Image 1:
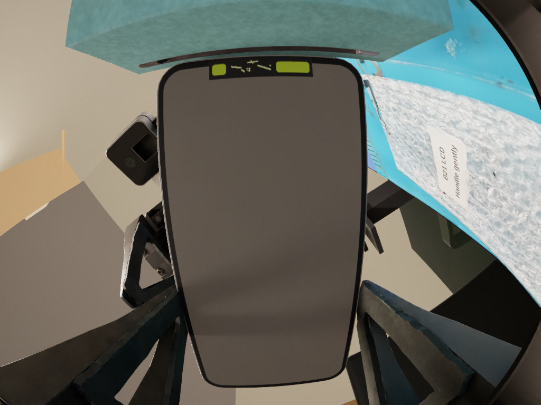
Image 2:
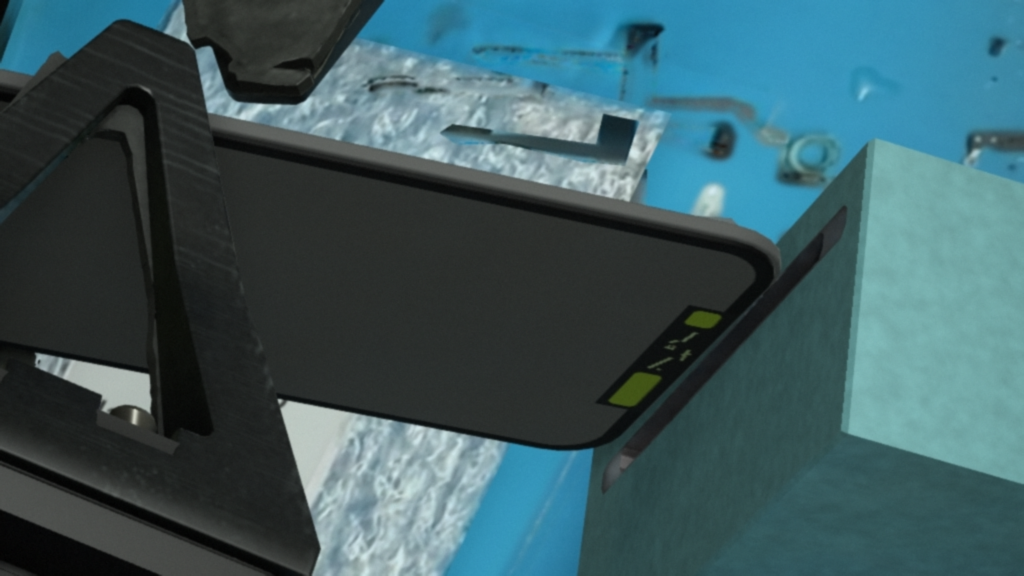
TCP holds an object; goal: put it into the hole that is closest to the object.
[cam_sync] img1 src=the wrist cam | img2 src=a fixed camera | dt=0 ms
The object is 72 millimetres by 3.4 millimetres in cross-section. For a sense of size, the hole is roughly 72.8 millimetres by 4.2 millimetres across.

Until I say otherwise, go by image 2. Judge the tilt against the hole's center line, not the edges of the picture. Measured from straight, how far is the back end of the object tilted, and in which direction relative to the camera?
4°, toward the camera

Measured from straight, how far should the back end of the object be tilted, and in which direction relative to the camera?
4°, away from the camera

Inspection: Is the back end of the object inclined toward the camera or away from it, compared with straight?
The back end is inclined 4° toward the camera.

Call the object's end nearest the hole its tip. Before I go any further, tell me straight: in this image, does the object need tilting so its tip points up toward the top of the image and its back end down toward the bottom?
No

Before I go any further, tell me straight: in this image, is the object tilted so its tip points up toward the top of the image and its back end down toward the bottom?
Yes

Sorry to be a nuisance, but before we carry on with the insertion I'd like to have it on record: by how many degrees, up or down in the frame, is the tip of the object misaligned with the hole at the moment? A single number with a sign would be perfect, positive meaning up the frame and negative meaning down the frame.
+5°
